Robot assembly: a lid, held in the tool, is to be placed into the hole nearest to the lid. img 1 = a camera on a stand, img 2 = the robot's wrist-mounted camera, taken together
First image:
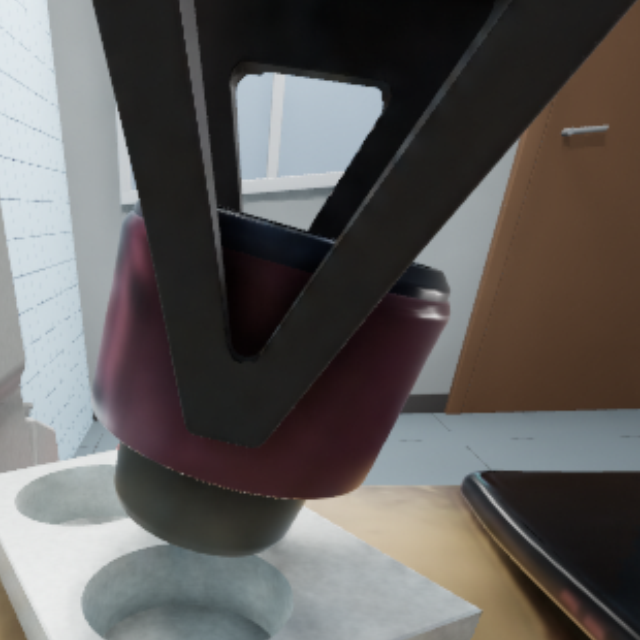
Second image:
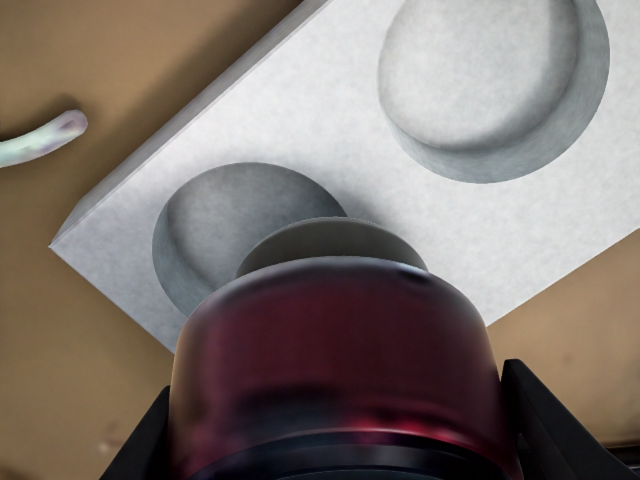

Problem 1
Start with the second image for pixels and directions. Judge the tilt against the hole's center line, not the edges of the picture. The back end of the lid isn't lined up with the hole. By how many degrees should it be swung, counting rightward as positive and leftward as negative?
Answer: -2°

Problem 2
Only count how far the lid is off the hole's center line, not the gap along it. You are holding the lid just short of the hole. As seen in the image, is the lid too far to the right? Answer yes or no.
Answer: Yes

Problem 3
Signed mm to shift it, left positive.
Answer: 19.6 mm

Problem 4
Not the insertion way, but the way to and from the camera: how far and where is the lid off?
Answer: 2.0 mm too close to the camera

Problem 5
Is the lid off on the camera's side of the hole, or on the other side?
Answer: the camera's side

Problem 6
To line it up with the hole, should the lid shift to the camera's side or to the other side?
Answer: the other side

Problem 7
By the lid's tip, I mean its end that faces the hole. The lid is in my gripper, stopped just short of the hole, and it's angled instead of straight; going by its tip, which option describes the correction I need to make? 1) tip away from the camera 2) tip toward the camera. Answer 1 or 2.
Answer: 1

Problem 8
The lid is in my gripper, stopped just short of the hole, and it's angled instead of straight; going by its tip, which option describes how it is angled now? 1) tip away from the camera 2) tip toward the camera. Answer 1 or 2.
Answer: 2
